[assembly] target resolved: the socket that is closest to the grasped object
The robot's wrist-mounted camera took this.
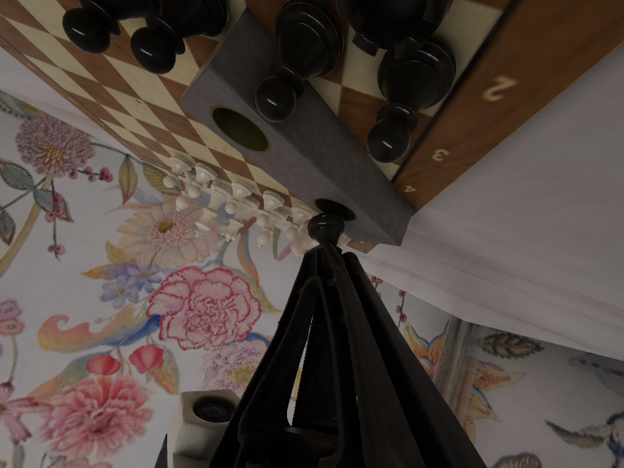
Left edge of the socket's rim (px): (315, 201)
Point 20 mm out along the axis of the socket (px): (315, 254)
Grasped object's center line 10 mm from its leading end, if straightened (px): (315, 244)
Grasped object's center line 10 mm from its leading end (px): (329, 243)
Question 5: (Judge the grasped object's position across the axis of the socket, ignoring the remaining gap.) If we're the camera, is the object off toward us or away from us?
away from us
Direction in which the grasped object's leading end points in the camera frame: [-0.14, -0.82, 0.56]
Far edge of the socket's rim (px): (332, 216)
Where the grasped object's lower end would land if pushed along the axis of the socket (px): (329, 213)
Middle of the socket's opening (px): (335, 210)
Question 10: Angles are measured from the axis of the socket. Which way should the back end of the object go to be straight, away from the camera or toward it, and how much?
Away from the camera, 25 degrees.
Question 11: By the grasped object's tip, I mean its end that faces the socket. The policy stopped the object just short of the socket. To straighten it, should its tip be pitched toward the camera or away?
Its tip should be pitched toward the camera.
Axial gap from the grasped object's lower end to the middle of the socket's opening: 5 mm
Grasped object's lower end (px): (325, 223)
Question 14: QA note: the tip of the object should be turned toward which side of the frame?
Right
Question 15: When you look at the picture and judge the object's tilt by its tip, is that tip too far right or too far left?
The tip is too far left.
